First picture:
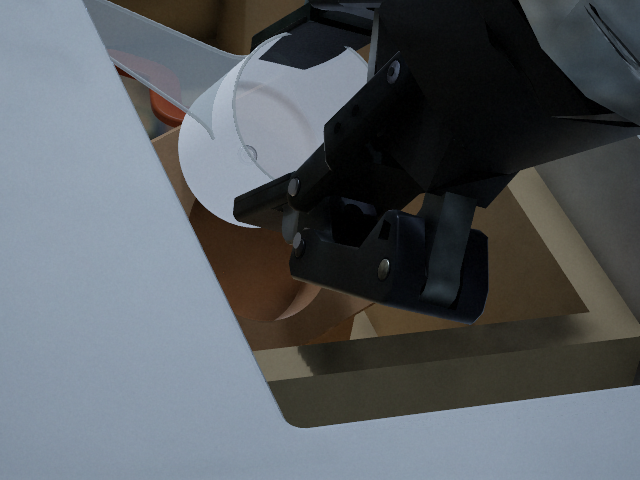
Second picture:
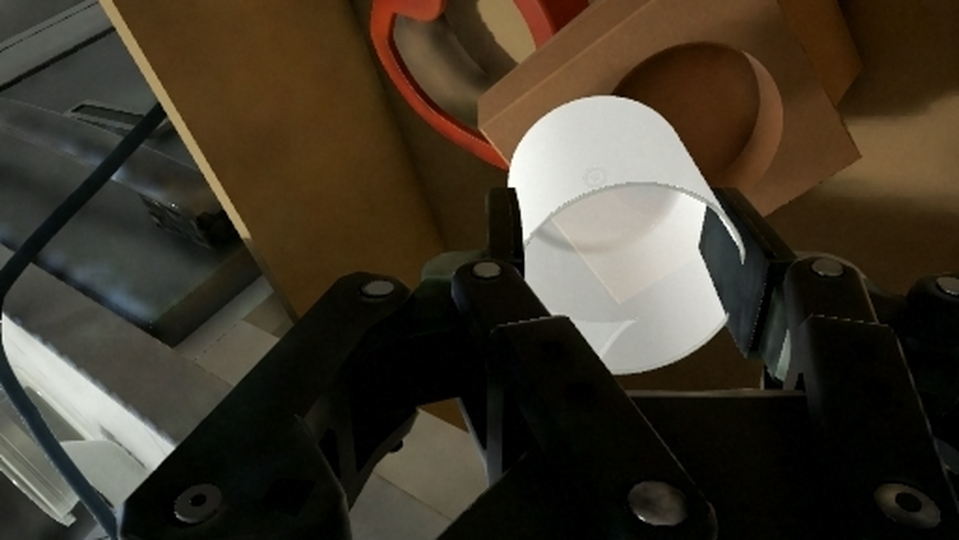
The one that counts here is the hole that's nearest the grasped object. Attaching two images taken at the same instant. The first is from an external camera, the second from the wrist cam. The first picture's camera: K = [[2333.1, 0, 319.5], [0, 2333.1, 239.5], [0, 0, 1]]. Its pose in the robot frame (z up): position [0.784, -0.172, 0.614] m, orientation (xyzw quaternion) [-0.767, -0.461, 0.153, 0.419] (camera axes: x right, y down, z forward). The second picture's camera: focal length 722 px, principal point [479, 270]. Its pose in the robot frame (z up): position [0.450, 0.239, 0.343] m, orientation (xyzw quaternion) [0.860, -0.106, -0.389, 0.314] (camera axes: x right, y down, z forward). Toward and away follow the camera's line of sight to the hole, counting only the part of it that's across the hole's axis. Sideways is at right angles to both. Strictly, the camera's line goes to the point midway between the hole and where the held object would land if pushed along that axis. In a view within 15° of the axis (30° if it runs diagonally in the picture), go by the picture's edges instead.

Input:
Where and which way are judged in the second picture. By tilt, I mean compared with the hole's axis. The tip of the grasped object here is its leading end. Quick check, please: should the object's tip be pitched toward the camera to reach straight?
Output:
No
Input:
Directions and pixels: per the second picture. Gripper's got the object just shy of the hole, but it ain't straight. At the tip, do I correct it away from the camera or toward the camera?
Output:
Away
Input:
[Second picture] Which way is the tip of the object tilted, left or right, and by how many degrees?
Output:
Right, 3 degrees
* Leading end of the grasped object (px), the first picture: [246, 155]
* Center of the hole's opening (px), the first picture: [260, 241]
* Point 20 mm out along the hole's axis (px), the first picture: [291, 228]
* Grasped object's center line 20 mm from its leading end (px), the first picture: [272, 138]
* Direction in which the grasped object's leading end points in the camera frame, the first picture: [-0.40, 0.21, 0.89]
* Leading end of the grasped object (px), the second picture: [595, 176]
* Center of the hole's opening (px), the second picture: [688, 136]
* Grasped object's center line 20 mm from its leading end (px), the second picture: [606, 215]
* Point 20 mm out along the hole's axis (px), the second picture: [711, 166]
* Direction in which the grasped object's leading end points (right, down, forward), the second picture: [0.00, -0.57, 0.82]
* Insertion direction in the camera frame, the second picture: [-0.01, -0.50, 0.86]
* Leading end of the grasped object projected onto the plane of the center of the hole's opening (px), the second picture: [592, 170]
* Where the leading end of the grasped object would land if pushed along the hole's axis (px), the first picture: [240, 158]
